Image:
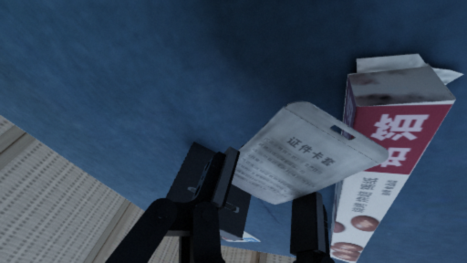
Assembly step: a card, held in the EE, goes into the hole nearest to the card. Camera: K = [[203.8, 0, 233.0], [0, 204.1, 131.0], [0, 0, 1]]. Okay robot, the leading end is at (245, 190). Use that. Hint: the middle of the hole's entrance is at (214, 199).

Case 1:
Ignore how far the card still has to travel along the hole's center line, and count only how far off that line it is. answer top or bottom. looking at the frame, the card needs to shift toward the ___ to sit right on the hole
top
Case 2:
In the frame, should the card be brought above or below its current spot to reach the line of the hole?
Above
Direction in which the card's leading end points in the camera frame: [-0.42, 0.51, 0.76]
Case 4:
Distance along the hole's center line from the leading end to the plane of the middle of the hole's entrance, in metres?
Can't tell exactly from this far: probably 0.082 to 0.108 m. A closer look would settle it.
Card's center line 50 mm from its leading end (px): (284, 166)
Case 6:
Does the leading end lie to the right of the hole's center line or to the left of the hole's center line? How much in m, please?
Left, 0.005 m
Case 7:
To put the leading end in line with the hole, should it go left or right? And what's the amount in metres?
Right, 0.005 m
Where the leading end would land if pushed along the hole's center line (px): (209, 214)
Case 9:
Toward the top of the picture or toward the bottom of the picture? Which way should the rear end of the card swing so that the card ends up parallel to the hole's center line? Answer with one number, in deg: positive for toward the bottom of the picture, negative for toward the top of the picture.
-1
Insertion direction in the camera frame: [-0.42, 0.52, 0.74]
